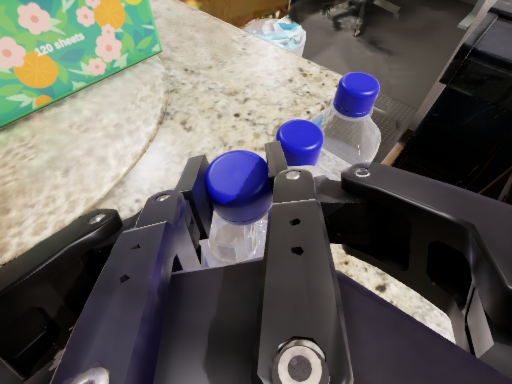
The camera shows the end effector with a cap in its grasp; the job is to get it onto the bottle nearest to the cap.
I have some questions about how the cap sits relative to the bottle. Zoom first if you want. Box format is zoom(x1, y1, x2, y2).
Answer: zoom(190, 150, 330, 290)
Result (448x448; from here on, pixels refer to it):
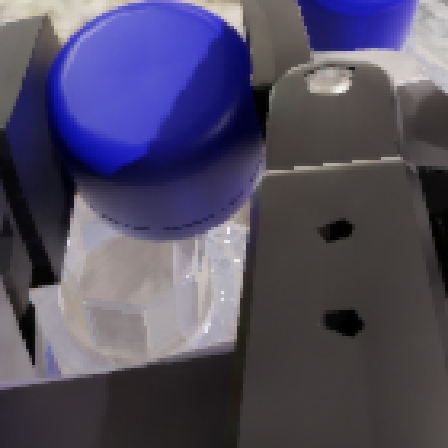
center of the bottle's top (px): (130, 241)
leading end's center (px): (169, 153)
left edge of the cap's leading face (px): (73, 168)
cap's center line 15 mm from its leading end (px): (152, 97)
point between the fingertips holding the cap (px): (156, 66)
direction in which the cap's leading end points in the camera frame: [0.11, 0.52, 0.85]
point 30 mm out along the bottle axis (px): (114, 125)
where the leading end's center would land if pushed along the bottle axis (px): (170, 178)
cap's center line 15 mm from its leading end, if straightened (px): (165, 92)

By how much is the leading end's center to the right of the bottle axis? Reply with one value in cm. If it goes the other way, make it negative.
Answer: +0.70

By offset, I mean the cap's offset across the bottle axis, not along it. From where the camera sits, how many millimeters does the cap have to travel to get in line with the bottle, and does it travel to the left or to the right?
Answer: 7.0 mm, to the left

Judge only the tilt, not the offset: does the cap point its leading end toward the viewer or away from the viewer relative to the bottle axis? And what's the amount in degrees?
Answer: away, 2°

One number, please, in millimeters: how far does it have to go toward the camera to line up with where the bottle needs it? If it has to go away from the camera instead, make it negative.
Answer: +10.3 mm

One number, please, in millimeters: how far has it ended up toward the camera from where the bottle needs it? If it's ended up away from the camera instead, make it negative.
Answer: -10.3 mm

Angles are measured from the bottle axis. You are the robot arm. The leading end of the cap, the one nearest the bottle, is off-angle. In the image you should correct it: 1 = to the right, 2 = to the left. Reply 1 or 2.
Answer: 2
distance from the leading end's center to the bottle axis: 1.25 cm
